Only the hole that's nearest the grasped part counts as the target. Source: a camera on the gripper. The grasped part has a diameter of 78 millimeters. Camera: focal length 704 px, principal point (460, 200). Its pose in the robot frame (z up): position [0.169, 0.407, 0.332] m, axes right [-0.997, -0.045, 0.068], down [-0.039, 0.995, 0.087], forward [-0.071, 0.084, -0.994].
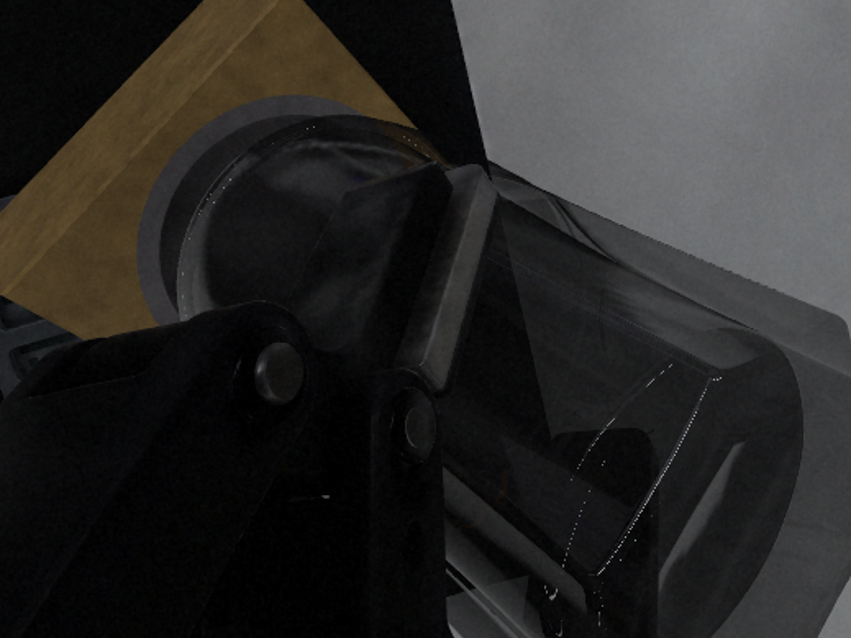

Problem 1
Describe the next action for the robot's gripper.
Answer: Tilt the grasped part's back end 3° toward the bottom of the picture, pivoting on its leading end. Move the grasped part 7.9 mm to the right and 10.2 mm toward the bottom of the picture. Then guide it straight in.

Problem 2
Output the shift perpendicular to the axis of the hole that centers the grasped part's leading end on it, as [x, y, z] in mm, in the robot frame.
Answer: [-7.3, 8.5, -6.5]

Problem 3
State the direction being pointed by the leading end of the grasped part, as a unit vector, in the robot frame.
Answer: [0.51, -0.12, -0.85]

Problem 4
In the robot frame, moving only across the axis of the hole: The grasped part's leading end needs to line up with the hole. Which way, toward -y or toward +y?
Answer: +y

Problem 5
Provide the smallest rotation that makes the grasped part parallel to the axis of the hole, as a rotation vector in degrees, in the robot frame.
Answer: [-3, -2, -1]
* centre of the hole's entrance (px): (291, 239)
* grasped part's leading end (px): (336, 267)
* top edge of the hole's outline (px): (281, 115)
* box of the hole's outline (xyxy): [159, 114, 399, 355]
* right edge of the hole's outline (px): (399, 214)
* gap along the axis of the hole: 49.1 mm
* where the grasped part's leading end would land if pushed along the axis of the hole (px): (264, 213)
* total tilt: 4°
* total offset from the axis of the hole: 12.9 mm
